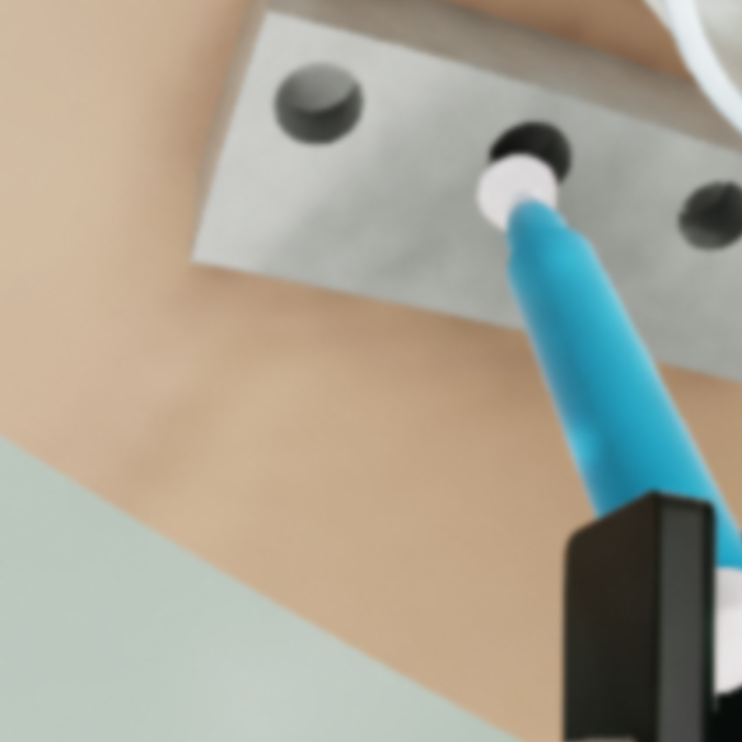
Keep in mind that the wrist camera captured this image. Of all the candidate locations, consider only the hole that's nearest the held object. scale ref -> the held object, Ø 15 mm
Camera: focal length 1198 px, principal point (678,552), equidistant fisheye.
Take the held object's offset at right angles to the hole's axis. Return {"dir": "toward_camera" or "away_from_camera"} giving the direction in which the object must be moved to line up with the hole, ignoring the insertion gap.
{"dir": "away_from_camera"}

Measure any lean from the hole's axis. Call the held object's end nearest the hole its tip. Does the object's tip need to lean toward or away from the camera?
It needs to lean toward the camera.

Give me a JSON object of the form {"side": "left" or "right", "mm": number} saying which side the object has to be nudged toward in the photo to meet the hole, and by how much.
{"side": "right", "mm": 4.7}
